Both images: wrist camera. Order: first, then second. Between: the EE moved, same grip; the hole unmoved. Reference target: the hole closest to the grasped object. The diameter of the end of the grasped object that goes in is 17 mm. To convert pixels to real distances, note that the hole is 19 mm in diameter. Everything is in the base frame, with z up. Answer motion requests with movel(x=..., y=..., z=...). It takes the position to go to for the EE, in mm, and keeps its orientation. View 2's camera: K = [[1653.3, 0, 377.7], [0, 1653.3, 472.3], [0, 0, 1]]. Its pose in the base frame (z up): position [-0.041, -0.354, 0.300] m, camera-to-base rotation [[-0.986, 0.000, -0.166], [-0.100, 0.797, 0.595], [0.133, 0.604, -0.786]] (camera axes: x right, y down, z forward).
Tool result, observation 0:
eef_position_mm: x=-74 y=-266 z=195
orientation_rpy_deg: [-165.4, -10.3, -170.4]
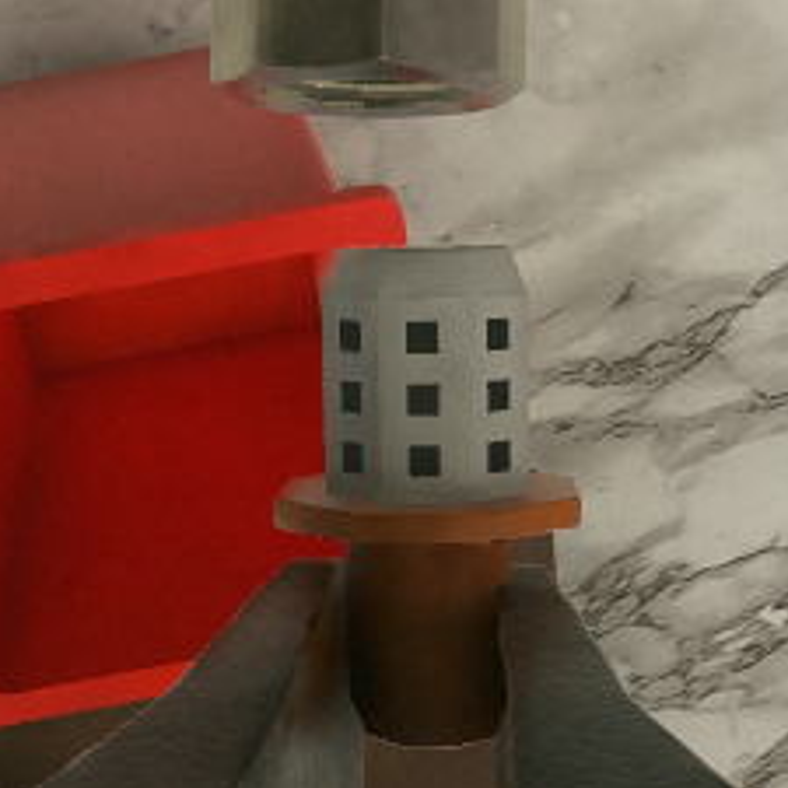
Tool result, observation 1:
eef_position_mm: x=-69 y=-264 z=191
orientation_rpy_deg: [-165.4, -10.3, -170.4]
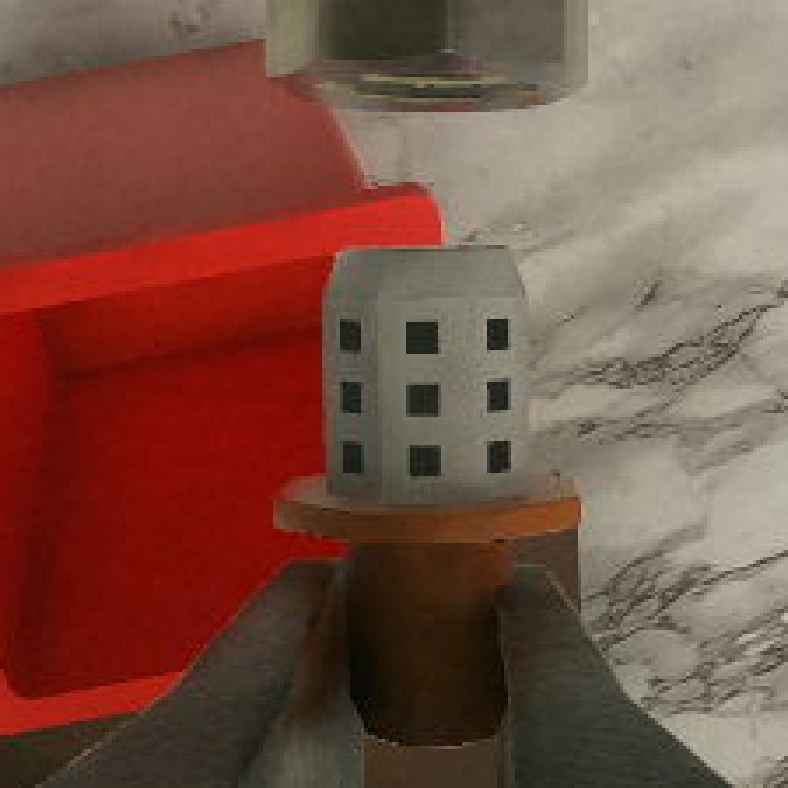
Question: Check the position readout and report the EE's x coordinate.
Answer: -69 mm
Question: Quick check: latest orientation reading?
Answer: [-165.4, -10.3, -170.4]
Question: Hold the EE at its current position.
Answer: movel(x=-69, y=-264, z=191)
